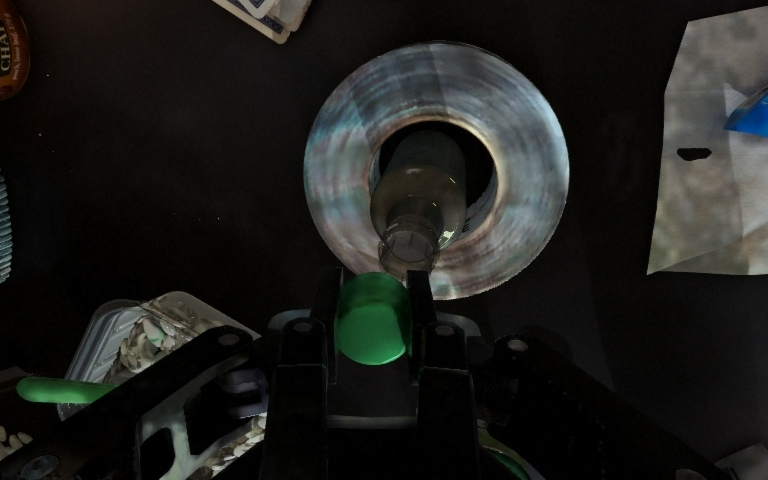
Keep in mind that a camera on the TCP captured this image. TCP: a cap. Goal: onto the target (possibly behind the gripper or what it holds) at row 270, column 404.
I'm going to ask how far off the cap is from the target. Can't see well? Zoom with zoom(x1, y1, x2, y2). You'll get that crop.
zoom(260, 180, 450, 370)
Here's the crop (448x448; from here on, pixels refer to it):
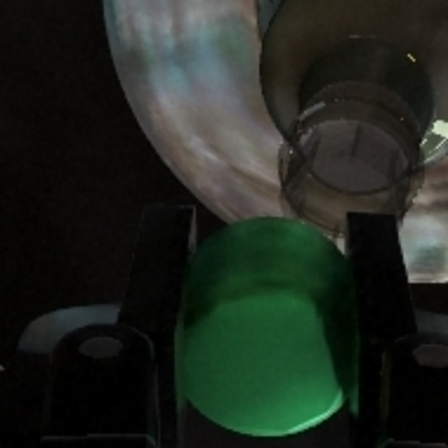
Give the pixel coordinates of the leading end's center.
(268, 290)
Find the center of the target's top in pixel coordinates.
(340, 212)
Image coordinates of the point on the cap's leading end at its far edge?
(250, 360)
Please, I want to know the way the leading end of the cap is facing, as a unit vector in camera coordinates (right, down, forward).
[-0.01, -0.42, 0.91]
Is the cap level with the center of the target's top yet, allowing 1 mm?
no
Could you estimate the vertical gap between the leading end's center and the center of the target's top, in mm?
21.6 mm
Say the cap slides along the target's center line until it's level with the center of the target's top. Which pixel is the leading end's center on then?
(288, 225)
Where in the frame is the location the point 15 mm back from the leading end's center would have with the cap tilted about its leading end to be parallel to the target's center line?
(251, 345)
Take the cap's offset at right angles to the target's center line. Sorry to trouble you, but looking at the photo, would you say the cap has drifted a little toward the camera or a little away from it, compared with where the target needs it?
away
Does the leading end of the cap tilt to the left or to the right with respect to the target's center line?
left
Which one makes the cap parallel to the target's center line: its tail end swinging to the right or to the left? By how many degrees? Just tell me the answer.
left, 9 degrees
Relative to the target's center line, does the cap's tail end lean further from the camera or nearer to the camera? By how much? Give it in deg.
0 degrees
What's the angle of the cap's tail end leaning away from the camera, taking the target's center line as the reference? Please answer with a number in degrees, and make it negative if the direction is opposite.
0
